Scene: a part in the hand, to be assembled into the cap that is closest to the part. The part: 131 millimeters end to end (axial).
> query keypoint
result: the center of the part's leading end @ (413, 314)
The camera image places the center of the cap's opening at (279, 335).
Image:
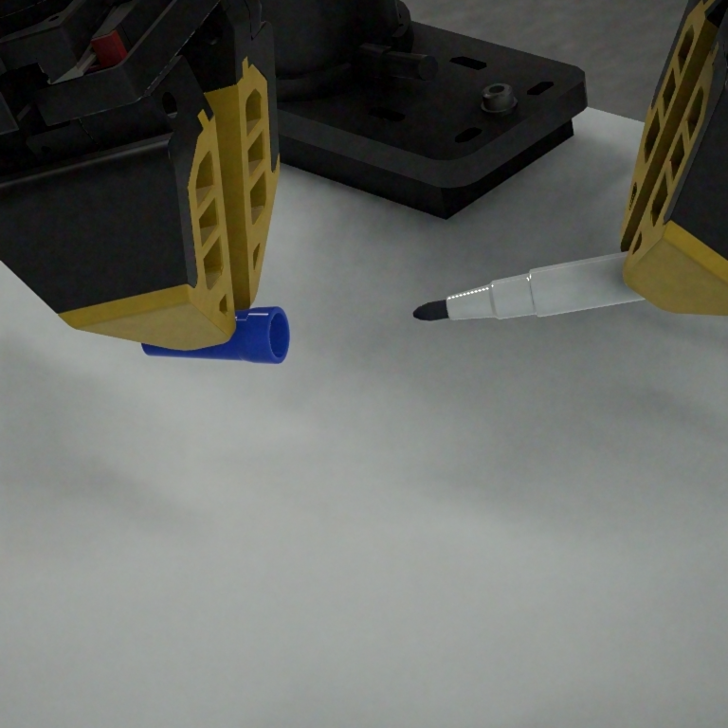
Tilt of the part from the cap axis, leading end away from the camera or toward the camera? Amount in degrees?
toward, 12°

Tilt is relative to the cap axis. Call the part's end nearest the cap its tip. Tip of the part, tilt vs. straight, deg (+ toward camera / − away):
12°

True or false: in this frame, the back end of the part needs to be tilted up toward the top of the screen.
False

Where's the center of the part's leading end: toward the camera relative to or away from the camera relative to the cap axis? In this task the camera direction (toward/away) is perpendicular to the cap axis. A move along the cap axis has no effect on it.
away

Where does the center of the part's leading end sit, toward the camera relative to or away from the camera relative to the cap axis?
away

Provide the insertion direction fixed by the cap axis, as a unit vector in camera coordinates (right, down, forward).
[-0.93, 0.00, 0.37]

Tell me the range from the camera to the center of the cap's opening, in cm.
61.2 cm

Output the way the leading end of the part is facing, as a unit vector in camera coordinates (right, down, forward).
[-0.97, 0.17, 0.16]

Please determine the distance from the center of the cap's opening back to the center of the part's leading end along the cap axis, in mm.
34 mm

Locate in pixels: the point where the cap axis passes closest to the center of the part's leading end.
(409, 334)

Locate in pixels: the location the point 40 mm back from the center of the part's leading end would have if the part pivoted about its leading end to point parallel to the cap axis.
(575, 313)

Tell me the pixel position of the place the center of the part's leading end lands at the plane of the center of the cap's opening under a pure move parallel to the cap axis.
(282, 315)
